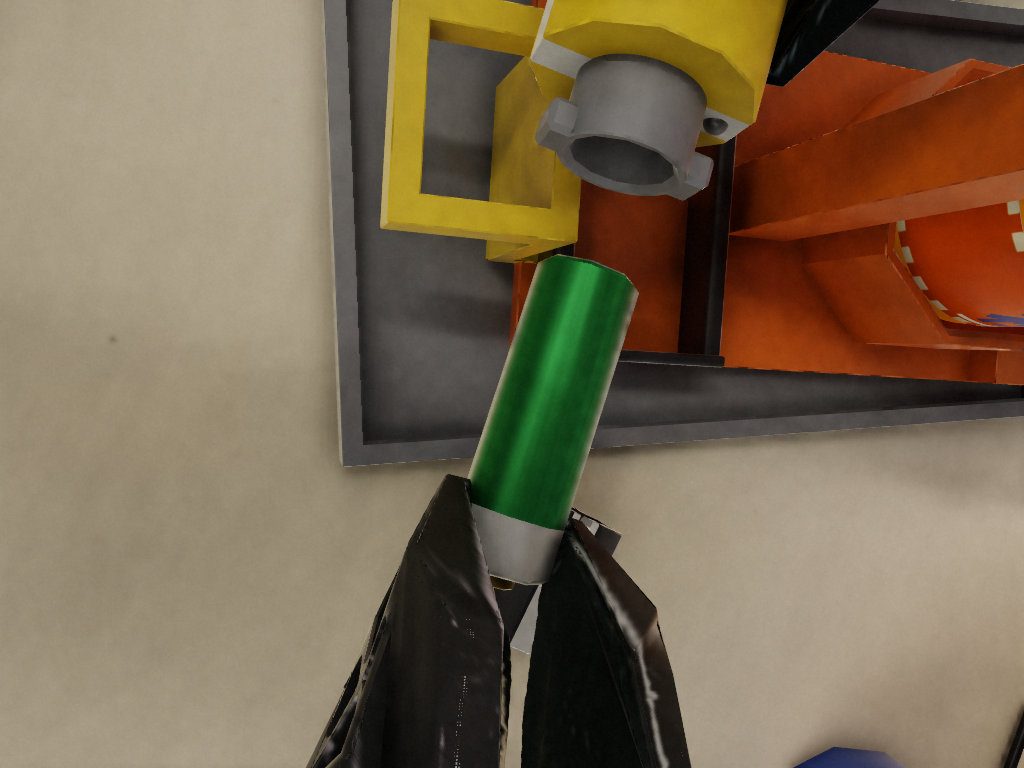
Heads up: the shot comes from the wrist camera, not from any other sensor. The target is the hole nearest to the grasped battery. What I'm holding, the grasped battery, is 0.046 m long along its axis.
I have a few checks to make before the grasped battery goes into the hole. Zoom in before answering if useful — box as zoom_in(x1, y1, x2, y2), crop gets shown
zoom_in(290, 60, 880, 650)
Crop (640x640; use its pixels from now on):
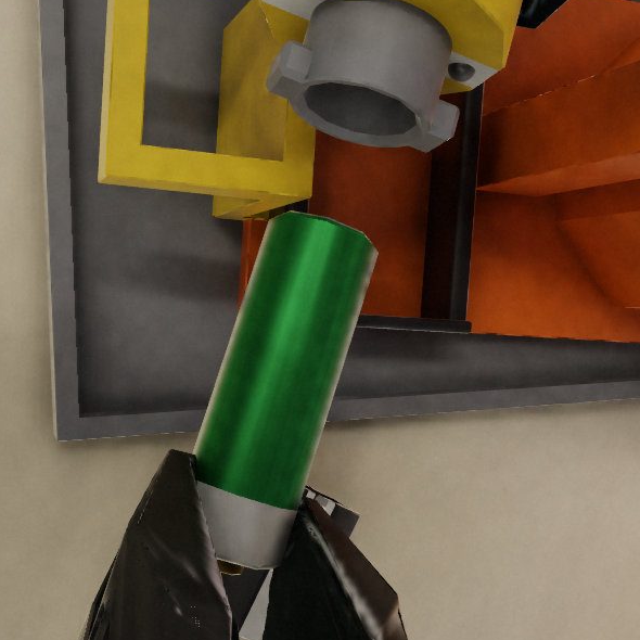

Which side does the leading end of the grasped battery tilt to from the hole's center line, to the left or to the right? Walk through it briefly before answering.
Leading end at (325, 230)
30 mm back along its center line: (255, 447)
If it were straight, that would be at (262, 449)
The difference has a component of 7.5 px to the left
At about 7.77 px/mm, that's 7.5 / 7.77 = 1.0 mm
Its tail end leans asin(1.0 / 30) = 2° that way, so its leading end points to the right
Final answer: right

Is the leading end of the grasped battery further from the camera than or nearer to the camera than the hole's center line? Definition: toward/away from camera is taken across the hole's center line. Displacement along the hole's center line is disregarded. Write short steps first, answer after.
Leading end at (325, 230), hole at (357, 115)
Gap along the axis ≈ 17.3 mm
Pushed straight in, it lands at (359, 110)
Its miss has a component of 5.8 px nearer to the camera
Scale that way ≈ 3.08 px/mm
Offset = 5.8 / 3.08 = 1.9 mm
Final answer: nearer

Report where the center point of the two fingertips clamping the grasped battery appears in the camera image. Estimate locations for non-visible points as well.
(235, 488)

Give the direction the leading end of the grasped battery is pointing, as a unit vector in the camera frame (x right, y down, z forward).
[0.31, -0.95, 0.09]
